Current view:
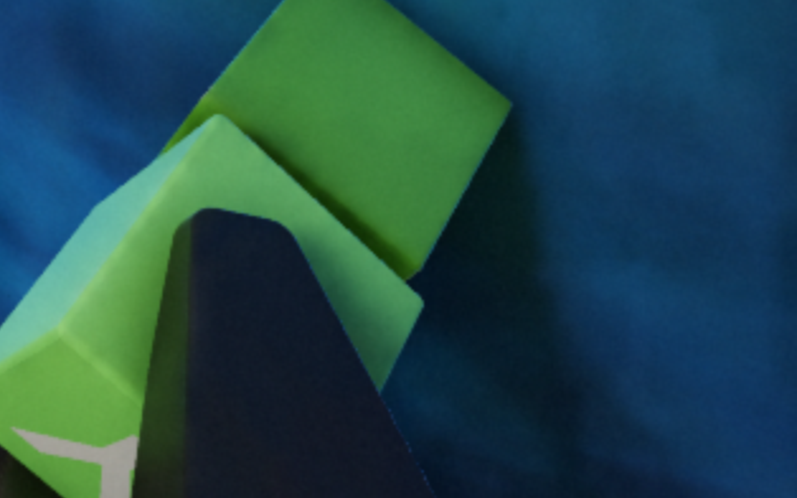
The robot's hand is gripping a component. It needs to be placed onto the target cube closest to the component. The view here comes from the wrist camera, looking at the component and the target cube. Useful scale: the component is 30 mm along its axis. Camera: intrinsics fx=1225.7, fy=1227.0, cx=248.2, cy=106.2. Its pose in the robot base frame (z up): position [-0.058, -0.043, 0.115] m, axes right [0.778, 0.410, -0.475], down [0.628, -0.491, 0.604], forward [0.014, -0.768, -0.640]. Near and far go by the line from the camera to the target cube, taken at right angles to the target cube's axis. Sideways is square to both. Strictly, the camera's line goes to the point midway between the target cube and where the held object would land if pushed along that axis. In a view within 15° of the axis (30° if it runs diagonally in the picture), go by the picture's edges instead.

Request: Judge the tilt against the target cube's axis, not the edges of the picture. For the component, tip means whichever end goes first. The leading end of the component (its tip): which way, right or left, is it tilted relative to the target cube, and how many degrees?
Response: Left, 2°

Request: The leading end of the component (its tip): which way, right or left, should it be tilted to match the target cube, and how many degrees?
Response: Right, 2°

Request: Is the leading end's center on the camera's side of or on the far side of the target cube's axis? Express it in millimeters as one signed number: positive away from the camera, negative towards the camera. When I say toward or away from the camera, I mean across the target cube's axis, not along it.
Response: -3

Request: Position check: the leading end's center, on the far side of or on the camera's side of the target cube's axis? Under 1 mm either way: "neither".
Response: Camera's side

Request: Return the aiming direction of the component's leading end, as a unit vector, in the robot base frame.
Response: [-0.03, 0.02, -1.00]

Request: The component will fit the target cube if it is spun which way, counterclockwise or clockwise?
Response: counterclockwise

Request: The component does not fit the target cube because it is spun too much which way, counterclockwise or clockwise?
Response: clockwise

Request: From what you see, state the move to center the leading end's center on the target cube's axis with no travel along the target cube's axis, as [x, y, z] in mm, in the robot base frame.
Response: [0.2, -3.2, 0.0]

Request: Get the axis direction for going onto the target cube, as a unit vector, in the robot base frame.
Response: [0.00, 0.00, -1.00]

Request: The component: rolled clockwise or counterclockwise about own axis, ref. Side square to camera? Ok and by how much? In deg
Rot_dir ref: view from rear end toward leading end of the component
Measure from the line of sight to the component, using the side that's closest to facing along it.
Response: Clockwise, 16°

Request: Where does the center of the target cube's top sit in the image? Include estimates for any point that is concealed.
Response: (255, 241)

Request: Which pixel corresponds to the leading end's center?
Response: (251, 249)

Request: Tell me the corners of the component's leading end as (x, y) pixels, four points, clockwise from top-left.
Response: (96, 203), (221, 107), (429, 300), (276, 364)

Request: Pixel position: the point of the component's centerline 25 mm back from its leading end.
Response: (136, 427)

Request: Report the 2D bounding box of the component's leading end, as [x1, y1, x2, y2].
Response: [96, 107, 429, 364]

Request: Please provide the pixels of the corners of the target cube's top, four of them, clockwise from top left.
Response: (203, 94), (423, 272), (298, 365), (111, 214)

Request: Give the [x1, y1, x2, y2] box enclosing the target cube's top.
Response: [111, 94, 423, 365]

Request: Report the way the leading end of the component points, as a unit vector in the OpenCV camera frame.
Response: [0.46, -0.63, 0.63]

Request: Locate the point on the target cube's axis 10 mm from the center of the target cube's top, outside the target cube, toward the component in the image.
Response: (212, 302)

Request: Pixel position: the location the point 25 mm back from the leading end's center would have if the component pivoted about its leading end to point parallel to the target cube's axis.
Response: (131, 421)

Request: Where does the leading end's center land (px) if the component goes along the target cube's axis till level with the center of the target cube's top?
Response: (265, 228)

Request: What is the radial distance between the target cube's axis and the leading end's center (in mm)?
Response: 3 mm
